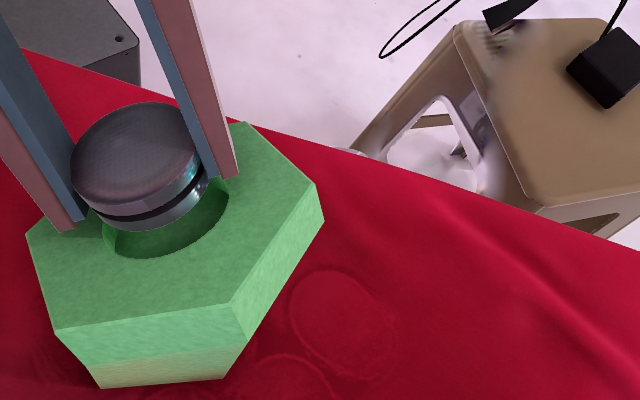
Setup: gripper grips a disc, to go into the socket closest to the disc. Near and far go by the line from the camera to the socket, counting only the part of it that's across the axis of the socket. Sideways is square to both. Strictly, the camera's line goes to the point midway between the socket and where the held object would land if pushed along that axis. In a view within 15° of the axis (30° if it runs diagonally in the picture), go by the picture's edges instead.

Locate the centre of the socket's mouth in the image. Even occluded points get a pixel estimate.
[165, 208]
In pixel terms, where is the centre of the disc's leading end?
[152, 179]
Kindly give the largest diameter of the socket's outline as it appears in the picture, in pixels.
135 px
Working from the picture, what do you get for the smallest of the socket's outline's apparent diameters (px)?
80 px
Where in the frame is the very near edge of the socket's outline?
[186, 246]
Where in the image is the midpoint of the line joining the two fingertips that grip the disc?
[148, 178]
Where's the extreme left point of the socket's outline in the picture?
[103, 239]
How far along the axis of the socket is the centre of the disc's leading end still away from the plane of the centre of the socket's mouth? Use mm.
7 mm
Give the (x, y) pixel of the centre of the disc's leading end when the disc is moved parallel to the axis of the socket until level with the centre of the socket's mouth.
[161, 197]
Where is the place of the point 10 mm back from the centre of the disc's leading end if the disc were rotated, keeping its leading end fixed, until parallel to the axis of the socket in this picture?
[136, 150]
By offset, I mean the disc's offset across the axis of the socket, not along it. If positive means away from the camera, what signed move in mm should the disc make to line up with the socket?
-5 mm
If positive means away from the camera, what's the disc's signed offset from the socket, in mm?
+5 mm
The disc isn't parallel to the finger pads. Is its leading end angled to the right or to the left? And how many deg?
0°
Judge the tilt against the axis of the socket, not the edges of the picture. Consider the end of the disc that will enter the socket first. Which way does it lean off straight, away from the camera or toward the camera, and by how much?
Away from the camera, 12°
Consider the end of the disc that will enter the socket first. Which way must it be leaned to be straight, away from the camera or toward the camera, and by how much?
Toward the camera, 12°
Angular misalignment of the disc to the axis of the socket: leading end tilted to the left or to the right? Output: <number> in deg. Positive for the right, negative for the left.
+4
